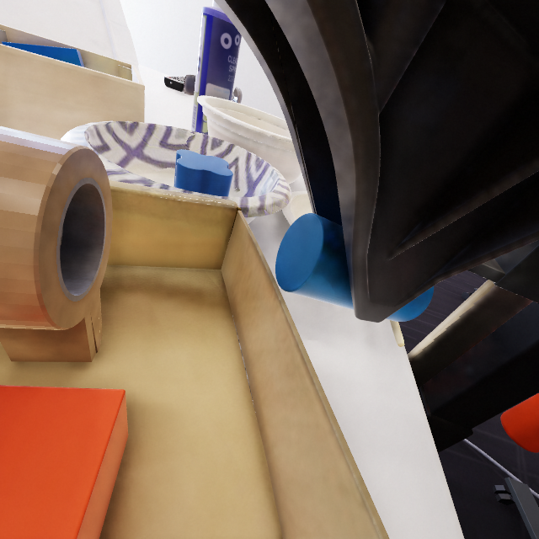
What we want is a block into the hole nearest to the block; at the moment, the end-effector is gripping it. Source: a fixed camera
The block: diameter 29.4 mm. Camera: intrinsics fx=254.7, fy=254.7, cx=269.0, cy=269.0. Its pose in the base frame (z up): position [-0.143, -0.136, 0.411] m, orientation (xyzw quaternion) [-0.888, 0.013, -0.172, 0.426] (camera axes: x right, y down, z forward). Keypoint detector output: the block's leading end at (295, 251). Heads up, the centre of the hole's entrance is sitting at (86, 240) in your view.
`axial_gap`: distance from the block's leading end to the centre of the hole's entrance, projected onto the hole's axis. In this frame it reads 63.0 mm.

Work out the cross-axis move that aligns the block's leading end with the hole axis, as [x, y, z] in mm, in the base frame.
[0.0, -4.9, -4.0]
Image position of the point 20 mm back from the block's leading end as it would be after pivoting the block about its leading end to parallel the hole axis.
(343, 259)
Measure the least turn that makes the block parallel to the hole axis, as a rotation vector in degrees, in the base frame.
[0, -11, -1]
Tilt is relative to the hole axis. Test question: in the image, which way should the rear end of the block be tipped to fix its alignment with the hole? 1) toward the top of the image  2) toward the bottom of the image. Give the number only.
1
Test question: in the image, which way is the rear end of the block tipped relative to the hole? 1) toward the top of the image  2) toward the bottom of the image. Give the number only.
2
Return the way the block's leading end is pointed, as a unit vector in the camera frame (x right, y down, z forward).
[-0.86, -0.27, -0.43]
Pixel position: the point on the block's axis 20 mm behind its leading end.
(337, 266)
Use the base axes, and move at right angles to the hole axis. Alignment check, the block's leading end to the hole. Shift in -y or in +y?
-y
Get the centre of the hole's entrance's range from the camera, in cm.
8.6 cm
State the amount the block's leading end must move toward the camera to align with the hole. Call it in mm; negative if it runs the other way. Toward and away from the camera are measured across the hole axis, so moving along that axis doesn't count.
1.7
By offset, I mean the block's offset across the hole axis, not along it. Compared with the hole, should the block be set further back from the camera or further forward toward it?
Further forward
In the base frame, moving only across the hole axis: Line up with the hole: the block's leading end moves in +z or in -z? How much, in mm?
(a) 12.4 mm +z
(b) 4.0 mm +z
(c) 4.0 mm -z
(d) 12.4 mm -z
c
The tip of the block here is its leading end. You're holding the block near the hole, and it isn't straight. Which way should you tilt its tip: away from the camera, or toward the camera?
away
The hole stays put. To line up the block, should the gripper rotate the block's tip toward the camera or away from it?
Rotate the tip 7° away from the camera.
